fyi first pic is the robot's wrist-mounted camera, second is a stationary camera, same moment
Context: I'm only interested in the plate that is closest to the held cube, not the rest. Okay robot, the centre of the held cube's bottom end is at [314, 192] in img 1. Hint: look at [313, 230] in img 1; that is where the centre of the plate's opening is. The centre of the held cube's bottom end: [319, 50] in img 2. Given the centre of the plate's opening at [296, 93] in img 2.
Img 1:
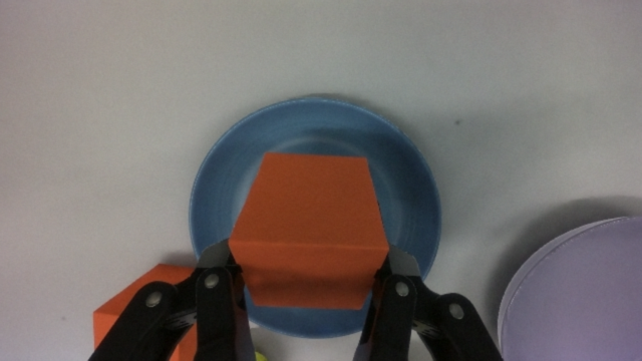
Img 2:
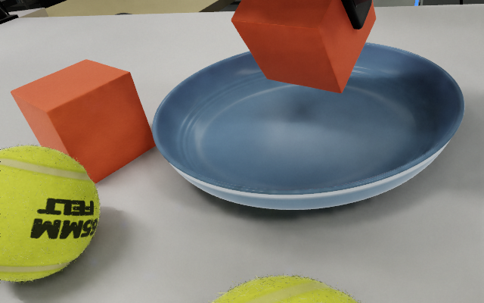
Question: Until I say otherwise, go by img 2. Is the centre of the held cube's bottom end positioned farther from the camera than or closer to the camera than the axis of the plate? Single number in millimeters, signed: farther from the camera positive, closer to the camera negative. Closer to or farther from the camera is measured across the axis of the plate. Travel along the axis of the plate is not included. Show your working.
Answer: Img 2: leading end at [319, 50], plate at [296, 93]
Img 1: leading end at [314, 192], plate at [313, 230]
Let g be the gap along the axis, d the offset away from img 2's camera, and s the offset to the right in img 2
s ≈ 17.3 mm
In img 2 it looks 28.9 mm out along the axis: 0.89 g + 0.46 d - 0.02 s = 28.9
In img 1 it looks -25.2 mm out along the axis: 0.39 g - 0.76 d - 0.52 s = -25.2
Solving: g = 17.3 mm, d = 30.2 mm
Final answer: 30.2
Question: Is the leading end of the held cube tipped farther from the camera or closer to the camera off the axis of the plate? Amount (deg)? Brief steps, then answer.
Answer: If it were straight, the held cube would be seen about 69° from end-on
It's seen about 42° from end-on
Its back end leans 69 - 42 = 27° closer to the camera, so its leading end points farther from the camera
Final answer: 27° farther
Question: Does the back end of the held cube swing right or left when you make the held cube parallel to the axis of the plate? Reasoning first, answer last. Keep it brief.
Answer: Leading end at [319, 50]
30 mm back along its center line: [307, 20]
If it were straight, that would be at [318, 6]
The difference has a component of 11.2 px left
At about 1.56 px/mm, that's 11.2 / 1.56 = 7.2 mm
Its back end leans asin(7.2 / 30) = 14° that way, so its leading end points right
Final answer: Right
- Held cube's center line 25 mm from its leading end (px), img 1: [312, 221]
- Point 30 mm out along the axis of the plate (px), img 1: [311, 249]
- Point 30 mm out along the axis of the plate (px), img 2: [293, 51]
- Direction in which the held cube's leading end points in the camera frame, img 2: [0.42, 0.41, 0.81]
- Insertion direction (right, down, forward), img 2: [0.15, 0.81, 0.57]
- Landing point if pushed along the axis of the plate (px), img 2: [320, 72]
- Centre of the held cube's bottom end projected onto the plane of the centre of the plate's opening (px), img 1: [315, 187]
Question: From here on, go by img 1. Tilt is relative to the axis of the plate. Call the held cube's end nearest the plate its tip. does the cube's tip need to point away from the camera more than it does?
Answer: yes
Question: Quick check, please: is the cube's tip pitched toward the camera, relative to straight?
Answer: Yes
